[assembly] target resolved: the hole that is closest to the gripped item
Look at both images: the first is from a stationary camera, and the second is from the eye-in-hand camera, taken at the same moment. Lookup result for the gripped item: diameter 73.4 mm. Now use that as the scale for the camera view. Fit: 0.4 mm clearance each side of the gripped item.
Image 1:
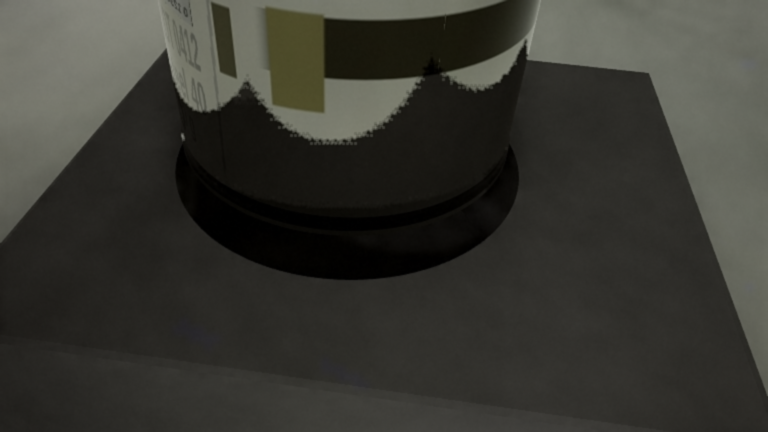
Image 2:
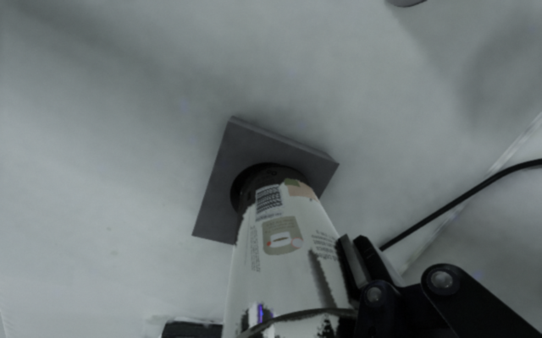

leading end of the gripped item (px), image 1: [348, 124]
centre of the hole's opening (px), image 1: [350, 155]
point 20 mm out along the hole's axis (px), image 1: [351, 74]
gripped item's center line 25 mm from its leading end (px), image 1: [350, 22]
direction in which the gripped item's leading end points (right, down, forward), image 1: [-0.06, 0.74, 0.67]
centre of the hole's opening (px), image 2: [266, 195]
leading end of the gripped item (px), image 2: [276, 197]
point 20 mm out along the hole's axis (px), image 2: [268, 207]
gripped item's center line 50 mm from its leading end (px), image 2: [283, 232]
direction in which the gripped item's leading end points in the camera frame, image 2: [-0.08, -0.40, 0.91]
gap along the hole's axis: 1.5 mm
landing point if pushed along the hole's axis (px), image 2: [276, 196]
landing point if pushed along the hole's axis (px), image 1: [348, 130]

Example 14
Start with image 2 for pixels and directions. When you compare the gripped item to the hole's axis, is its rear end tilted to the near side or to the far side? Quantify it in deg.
0 degrees

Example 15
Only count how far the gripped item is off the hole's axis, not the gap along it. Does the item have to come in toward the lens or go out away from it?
in

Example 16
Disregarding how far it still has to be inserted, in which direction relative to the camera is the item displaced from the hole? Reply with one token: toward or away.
away

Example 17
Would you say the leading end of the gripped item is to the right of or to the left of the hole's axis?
right

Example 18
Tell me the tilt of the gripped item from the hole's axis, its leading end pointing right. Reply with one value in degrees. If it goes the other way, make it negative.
1

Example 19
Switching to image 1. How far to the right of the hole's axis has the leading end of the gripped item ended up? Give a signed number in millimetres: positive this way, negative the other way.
-0.5
